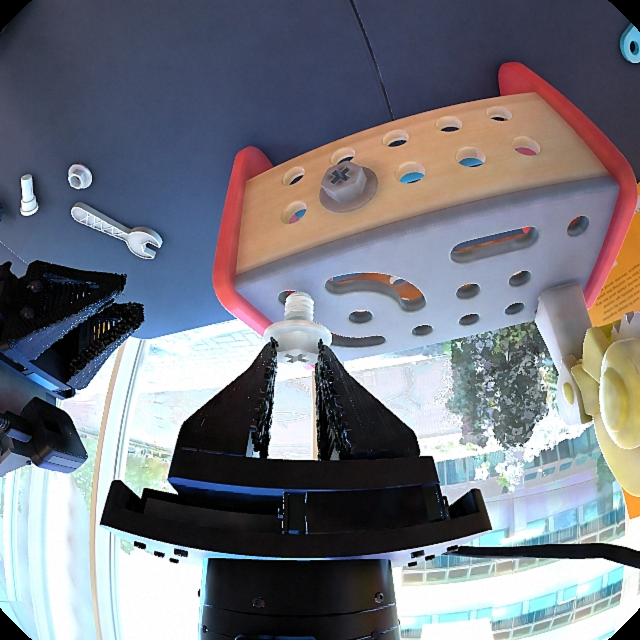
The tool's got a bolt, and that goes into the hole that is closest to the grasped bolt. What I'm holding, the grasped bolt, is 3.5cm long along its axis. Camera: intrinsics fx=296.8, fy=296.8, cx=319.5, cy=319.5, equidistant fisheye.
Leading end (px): (298, 298)
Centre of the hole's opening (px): (291, 298)
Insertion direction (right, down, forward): [0.01, -0.86, 0.52]
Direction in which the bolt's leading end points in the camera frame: [0.01, -0.86, 0.51]
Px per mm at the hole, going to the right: 1.7
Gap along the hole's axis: 6.8 mm
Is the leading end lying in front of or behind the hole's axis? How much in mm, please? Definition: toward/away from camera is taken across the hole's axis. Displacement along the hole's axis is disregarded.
In front, 10.5 mm
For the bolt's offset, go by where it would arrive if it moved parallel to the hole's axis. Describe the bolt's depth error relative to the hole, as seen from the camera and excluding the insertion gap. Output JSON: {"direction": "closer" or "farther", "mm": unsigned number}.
{"direction": "closer", "mm": 10.5}
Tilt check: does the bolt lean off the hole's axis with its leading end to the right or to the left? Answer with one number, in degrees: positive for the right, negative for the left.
0
